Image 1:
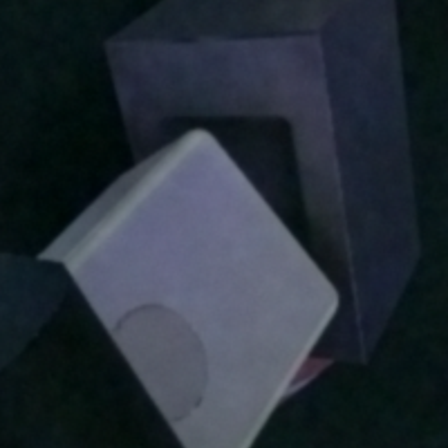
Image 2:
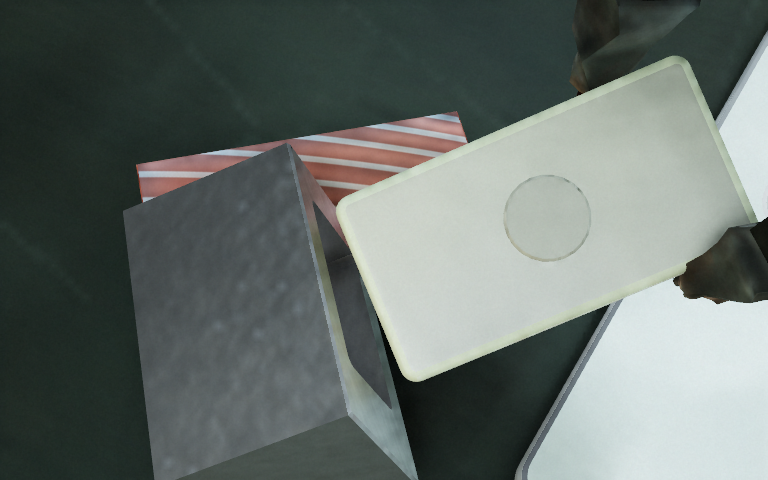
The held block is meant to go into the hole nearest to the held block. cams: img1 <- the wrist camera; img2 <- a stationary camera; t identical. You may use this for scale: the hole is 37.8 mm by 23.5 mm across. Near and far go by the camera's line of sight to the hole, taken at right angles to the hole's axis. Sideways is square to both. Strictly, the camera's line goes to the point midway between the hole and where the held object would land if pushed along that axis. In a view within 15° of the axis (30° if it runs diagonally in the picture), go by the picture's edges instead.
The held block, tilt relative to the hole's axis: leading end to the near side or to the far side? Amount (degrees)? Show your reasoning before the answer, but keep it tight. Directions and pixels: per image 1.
If it were straight, the held block would be seen about 40° from end-on
It's seen about 49° from end-on
Its rear end leans 49 - 40 = 9° to the far side, so its leading end points to the near side
Answer: 9 deg to the near side
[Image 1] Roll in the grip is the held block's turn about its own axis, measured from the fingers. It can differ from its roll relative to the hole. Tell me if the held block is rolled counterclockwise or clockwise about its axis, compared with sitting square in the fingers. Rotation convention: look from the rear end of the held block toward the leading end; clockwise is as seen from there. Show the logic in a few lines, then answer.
Across its leading end, its midline runs from (167, 147) to (298, 312)
Square in the fingers, that would run from (183, 140) to (281, 316)
So it's rolled about 13° counterclockwise
Answer: Counterclockwise
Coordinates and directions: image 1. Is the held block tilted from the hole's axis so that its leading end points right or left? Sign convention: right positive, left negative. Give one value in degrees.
1
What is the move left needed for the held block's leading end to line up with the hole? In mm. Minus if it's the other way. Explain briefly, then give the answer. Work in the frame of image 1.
Leading end at (234, 232), hole at (241, 219)
Gap along the axis ≈ 4.0 mm
Pushed straight in, it lands at (244, 219)
Its miss has a component of 2.2 px right
Scale that way ≈ 5.96 px/mm
Offset = 2.2 / 5.96 = 0.4 mm
Answer: 0.4
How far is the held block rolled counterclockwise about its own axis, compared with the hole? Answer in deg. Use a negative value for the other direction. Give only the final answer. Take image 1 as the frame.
29
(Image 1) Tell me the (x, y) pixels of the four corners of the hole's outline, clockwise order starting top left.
(156, 117), (289, 115), (323, 318), (202, 305)
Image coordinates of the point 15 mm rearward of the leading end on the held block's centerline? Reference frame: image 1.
(187, 287)
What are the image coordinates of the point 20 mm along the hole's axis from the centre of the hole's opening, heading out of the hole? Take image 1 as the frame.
(189, 285)
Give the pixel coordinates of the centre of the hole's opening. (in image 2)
(352, 304)
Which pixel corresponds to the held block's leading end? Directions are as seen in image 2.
(370, 295)
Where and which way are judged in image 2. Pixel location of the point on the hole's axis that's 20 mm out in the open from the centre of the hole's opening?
(448, 266)
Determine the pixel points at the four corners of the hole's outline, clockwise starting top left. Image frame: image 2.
(310, 197), (353, 254), (393, 412), (349, 363)
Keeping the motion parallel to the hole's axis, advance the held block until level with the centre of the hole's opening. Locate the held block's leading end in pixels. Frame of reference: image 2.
(351, 303)
